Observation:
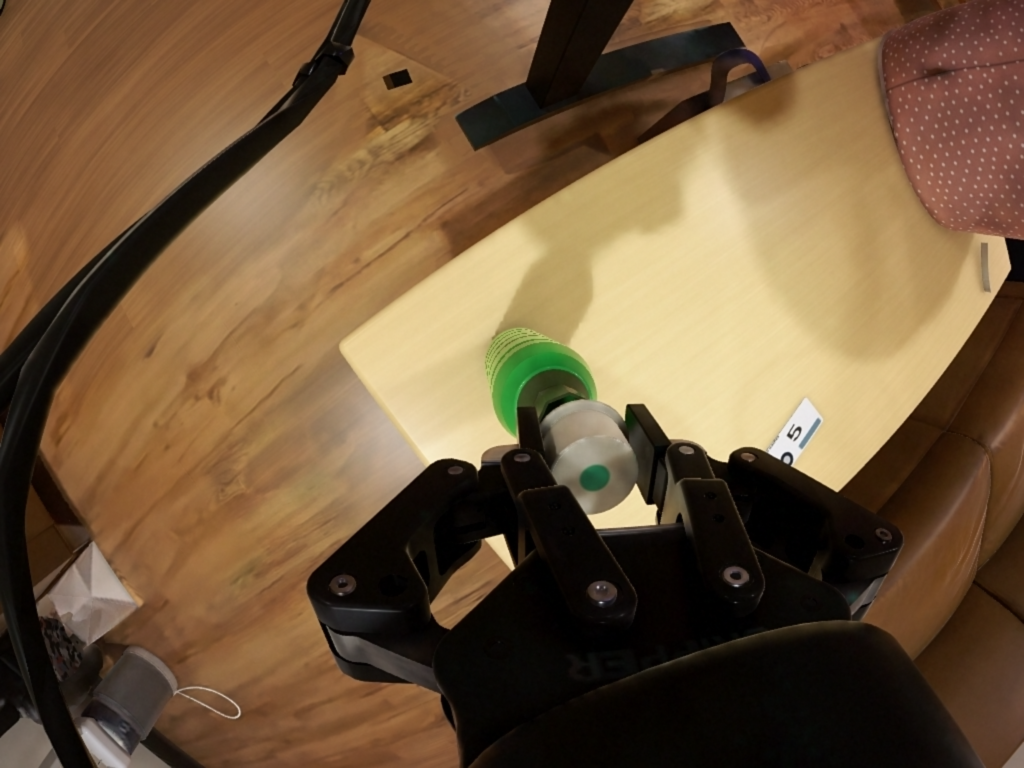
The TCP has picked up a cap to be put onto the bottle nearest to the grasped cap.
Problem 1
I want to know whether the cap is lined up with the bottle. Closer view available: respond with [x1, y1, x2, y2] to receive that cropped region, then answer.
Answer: [470, 340, 650, 520]
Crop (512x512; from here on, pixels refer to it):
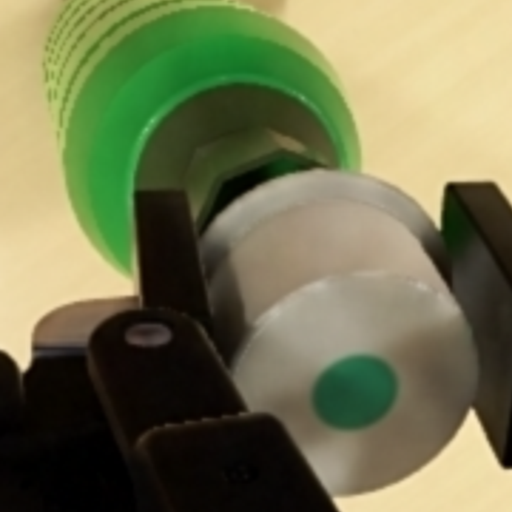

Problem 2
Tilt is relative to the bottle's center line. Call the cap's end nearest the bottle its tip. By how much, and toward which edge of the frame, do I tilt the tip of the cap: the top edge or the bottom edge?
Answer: 9° toward the bottom edge

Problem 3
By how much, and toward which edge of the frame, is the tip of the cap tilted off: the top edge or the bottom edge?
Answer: 9° toward the top edge

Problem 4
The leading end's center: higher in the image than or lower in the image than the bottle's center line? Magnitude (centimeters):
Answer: 0.31 cm higher

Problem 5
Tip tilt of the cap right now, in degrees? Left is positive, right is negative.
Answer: -2°

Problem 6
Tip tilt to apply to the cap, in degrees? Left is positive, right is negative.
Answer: +2°
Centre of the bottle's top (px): [278, 238]
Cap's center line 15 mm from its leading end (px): [340, 355]
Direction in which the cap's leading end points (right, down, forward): [-0.06, -0.34, 0.94]
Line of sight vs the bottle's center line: 20°
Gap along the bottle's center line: 3.96 cm
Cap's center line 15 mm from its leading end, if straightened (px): [346, 336]
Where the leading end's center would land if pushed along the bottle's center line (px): [254, 219]
